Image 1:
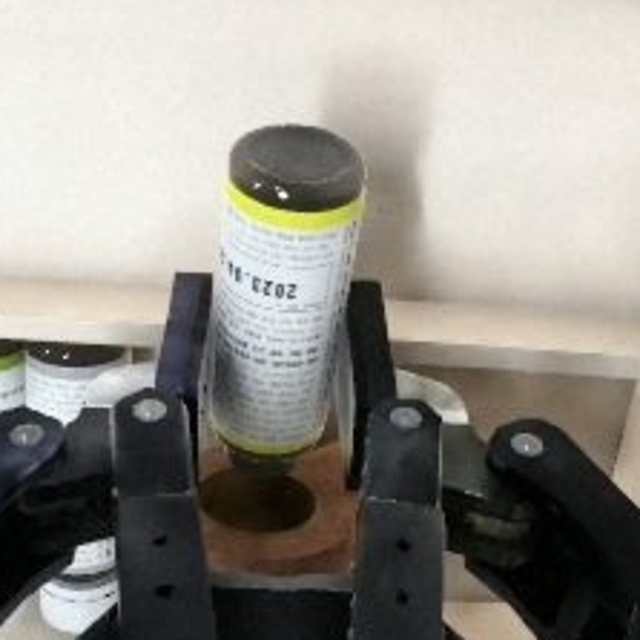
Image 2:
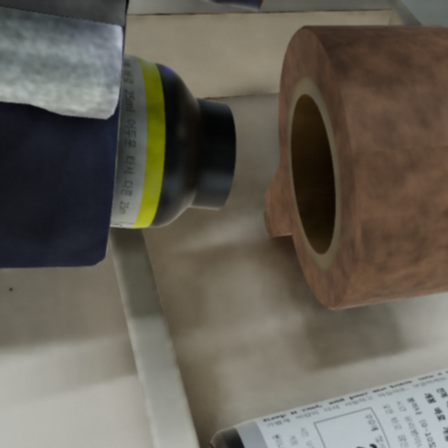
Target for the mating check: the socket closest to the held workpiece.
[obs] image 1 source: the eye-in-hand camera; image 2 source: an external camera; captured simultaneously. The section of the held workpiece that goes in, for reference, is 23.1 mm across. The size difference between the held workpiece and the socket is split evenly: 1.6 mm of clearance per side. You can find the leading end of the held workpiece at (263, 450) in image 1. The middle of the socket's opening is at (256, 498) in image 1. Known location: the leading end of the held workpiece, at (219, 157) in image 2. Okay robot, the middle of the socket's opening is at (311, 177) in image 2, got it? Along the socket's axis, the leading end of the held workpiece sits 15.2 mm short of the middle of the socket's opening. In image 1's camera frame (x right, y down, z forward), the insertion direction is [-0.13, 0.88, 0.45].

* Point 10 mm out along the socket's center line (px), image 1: (261, 459)
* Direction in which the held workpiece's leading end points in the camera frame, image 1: [-0.11, 0.74, 0.67]
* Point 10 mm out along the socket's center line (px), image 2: (252, 182)
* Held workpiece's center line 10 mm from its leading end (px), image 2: (152, 147)
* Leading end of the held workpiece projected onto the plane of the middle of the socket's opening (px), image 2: (313, 150)
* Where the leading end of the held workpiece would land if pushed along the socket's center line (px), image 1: (255, 511)
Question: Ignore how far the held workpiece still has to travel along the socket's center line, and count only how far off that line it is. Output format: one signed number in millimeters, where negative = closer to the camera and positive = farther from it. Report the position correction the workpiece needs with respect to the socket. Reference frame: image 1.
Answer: 5
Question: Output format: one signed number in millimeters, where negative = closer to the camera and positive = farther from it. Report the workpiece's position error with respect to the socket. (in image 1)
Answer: -5
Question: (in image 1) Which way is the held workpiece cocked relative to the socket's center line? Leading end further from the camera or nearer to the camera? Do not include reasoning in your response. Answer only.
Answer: Further
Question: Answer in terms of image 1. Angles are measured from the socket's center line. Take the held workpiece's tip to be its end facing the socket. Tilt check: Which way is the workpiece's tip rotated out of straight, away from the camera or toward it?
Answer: The tip is rotated 15° away from the camera.
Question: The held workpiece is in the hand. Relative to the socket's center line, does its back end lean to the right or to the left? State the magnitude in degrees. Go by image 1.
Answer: 0 degrees
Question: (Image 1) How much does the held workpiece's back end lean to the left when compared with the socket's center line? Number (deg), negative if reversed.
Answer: 0
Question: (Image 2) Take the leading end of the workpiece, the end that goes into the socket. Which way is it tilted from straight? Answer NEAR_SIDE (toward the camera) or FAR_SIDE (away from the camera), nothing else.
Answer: FAR_SIDE
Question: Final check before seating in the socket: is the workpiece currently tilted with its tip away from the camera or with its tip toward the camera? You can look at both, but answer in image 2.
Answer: It is tilted with its tip 10° away from the camera.
